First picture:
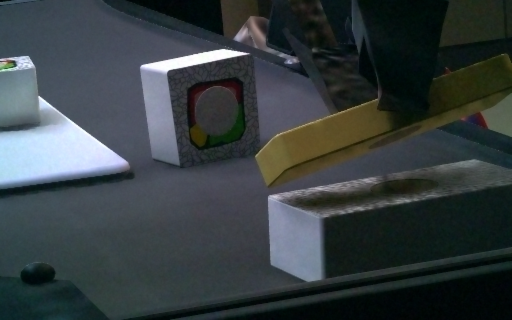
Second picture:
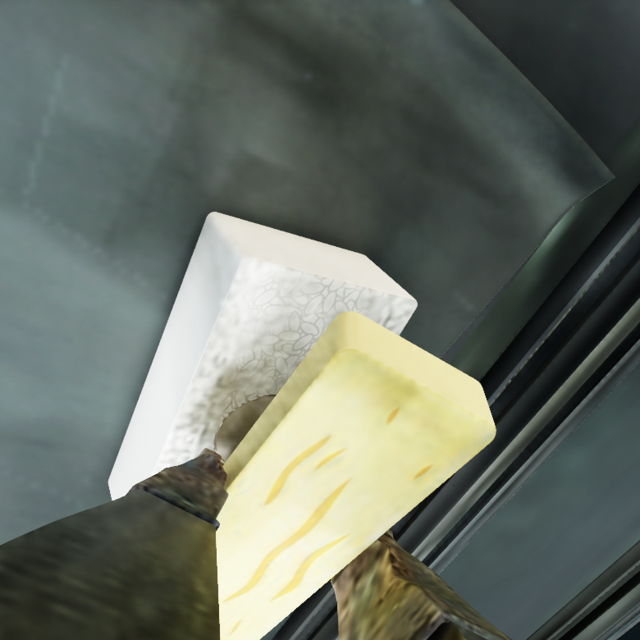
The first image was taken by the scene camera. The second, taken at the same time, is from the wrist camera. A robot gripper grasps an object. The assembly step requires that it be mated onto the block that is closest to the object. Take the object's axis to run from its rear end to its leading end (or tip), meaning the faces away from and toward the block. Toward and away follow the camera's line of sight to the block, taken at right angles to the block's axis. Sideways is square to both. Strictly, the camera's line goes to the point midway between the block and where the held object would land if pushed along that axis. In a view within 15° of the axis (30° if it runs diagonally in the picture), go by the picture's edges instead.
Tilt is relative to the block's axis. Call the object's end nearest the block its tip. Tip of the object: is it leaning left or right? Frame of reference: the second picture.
Right.
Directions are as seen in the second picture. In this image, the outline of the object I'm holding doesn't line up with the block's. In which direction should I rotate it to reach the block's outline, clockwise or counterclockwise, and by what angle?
Counterclockwise, 5°.
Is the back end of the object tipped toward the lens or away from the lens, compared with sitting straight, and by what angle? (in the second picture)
Toward the lens, 11°
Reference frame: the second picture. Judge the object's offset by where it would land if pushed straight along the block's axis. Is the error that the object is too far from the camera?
Yes
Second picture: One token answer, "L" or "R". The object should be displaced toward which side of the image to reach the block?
R
